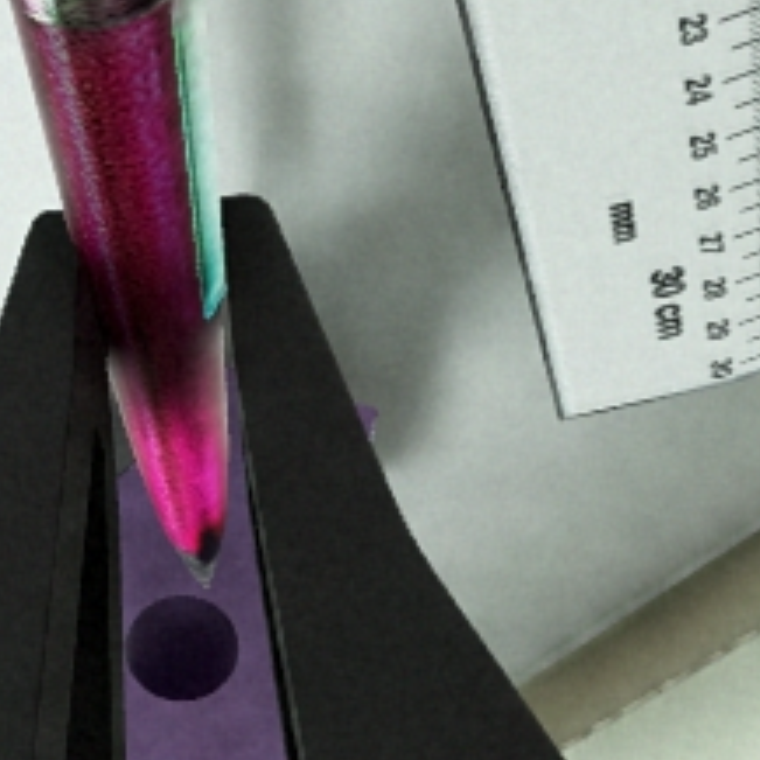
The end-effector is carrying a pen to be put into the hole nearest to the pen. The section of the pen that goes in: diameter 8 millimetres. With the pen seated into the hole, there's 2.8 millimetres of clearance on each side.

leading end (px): (206, 583)
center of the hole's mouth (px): (182, 647)
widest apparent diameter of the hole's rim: 114 px
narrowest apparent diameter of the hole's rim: 105 px
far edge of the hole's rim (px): (185, 595)
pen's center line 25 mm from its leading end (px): (193, 512)
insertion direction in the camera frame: [-0.06, 0.66, 0.74]
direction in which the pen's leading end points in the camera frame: [0.02, 0.50, 0.86]
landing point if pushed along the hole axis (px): (204, 611)
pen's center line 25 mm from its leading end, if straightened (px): (214, 468)
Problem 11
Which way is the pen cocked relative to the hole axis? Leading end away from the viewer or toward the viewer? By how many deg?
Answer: 12° away
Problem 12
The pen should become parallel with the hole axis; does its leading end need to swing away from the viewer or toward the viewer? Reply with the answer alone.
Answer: toward
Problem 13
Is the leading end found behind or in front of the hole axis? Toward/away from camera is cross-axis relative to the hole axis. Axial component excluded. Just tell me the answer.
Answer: behind
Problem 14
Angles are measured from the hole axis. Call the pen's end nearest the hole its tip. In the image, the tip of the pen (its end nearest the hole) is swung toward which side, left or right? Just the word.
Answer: right
